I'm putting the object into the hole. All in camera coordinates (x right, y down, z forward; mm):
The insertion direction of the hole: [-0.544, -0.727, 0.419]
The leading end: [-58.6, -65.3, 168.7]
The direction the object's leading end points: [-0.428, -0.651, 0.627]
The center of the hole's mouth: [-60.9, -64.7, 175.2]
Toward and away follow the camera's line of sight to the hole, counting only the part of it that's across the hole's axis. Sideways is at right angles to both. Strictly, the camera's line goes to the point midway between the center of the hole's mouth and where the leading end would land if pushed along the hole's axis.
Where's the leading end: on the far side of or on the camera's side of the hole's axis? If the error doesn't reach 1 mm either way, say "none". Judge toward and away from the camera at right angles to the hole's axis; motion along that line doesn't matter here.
Camera's side

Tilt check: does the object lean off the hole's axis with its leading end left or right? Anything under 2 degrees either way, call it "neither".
Right

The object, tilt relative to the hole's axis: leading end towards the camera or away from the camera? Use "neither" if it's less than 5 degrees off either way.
Away
